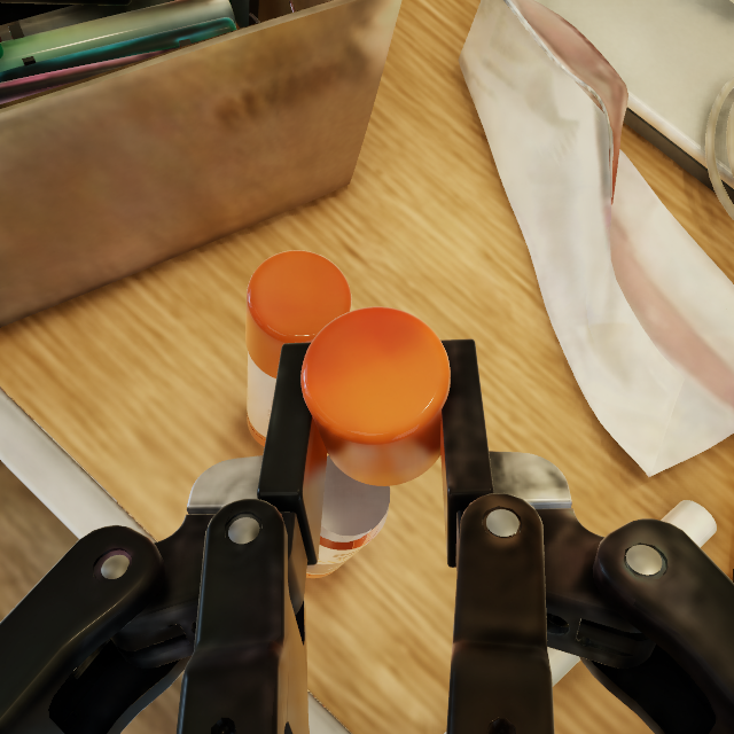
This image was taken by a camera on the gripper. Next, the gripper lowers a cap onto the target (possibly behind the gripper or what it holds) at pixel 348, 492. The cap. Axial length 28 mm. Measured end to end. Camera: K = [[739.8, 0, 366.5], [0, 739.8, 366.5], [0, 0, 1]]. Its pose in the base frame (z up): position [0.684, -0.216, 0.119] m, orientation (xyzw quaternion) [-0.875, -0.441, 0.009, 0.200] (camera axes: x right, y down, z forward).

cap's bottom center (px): (385, 424)
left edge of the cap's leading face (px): (321, 426)
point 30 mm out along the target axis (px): (368, 463)
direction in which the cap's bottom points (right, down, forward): [0.08, 0.41, 0.91]

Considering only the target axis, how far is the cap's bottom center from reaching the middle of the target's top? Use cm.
Hard to tell when looking along the axis: roughly 3.1 to 5 cm. A look from the side would settle it.
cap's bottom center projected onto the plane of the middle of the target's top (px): (358, 465)

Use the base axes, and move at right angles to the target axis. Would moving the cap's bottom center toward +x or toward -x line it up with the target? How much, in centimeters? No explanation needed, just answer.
0.4 cm +x

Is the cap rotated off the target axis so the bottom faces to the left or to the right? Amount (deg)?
14 degrees right

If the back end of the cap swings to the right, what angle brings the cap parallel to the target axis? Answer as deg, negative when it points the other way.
+14

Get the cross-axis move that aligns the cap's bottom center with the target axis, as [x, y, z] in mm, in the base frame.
[3.9, -6.2, 0.0]

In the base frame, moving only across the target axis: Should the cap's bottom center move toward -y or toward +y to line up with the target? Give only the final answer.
-y

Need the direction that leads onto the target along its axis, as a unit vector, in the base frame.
[0.00, 0.00, -1.00]

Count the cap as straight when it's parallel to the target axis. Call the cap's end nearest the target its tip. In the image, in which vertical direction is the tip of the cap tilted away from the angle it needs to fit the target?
Down

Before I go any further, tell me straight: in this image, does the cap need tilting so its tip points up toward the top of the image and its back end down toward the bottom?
Yes

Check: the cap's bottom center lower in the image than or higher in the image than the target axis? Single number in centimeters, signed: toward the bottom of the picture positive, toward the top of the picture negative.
-0.7

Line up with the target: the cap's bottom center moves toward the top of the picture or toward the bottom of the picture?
down
